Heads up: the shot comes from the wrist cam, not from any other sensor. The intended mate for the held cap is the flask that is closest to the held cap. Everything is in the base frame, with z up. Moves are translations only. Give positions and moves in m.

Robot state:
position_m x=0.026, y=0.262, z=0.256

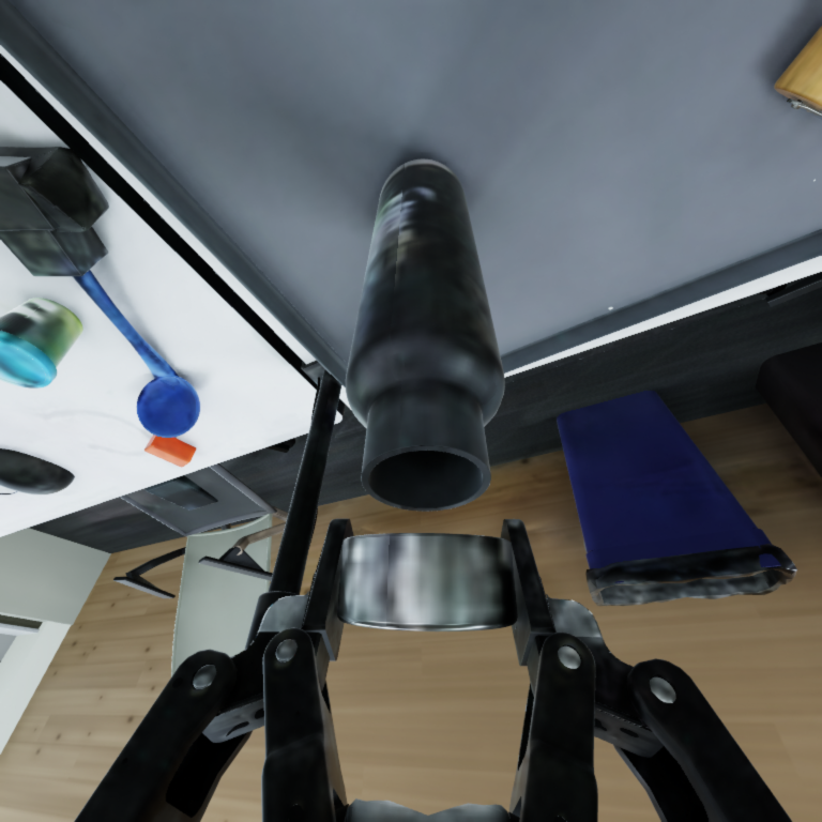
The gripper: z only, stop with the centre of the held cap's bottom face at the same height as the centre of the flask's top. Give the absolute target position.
x=0.026, y=0.262, z=0.235
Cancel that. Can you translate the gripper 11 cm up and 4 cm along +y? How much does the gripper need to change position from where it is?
x=0.000, y=0.040, z=0.110
